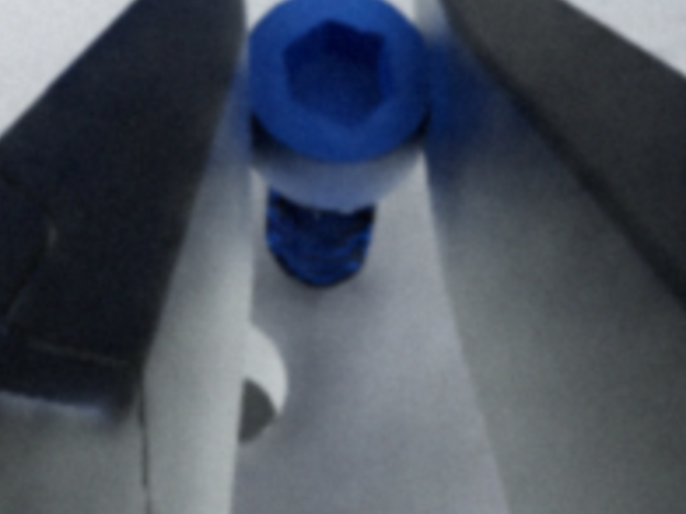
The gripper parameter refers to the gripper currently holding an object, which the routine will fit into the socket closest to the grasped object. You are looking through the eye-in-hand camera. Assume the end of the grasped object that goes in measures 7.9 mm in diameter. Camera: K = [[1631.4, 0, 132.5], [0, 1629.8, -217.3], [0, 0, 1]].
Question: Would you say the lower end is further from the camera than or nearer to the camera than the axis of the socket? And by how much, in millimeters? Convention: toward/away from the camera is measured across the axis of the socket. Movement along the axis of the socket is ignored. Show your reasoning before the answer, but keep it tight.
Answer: Lower end at [317, 237], socket at [223, 379]
Gap along the axis ≈ 1.7 mm
Pushed straight in, it lands at [316, 245]
Its miss has a component of 142.1 px further from the camera
Scale that way ≈ 13.2 px/mm
Offset = 142.1 / 13.2 = 10.8 mm
So: Further, 10.8 mm

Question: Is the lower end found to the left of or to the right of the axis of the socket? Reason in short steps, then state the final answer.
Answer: Lower end at [317, 237], socket at [223, 379]
Gap along the axis ≈ 1.7 mm
Pushed straight in, it lands at [316, 245]
Its miss has a component of 85.7 px to the right
Scale that way ≈ 13.34 px/mm
Offset = 85.7 / 13.34 = 6.4 mm
So: Right

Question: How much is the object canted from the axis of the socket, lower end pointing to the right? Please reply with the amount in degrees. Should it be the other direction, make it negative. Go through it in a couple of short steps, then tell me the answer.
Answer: Lower end at [317, 237]
20 mm back along its center line: [331, 124]
If it were straight, that would be at [329, 126]
The difference has a component of 1.4 px to the right
At about 15.18 px/mm, that's 1.4 / 15.18 = 0.1 mm
Its tail end leans asin(0.1 / 20) = 0° that way
So: 0

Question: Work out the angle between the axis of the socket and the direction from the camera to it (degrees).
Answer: 16 degrees

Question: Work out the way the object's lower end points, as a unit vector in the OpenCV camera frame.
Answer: [0.05, 0.60, 0.80]
